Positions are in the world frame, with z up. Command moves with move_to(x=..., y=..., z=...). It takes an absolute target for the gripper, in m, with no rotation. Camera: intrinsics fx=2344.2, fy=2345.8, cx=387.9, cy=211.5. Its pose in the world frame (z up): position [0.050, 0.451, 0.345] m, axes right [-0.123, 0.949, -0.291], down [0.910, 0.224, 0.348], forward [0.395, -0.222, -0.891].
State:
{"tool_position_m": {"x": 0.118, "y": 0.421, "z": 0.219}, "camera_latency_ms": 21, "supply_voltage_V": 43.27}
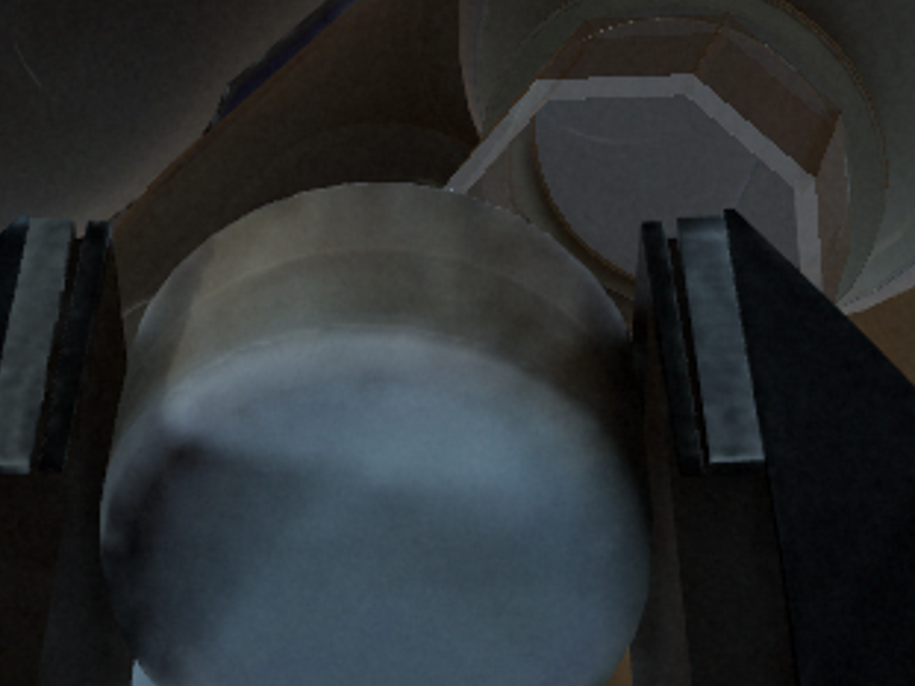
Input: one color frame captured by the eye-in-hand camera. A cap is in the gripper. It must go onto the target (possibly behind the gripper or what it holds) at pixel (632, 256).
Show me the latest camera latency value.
21 ms
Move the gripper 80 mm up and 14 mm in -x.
move_to(x=0.104, y=0.421, z=0.299)
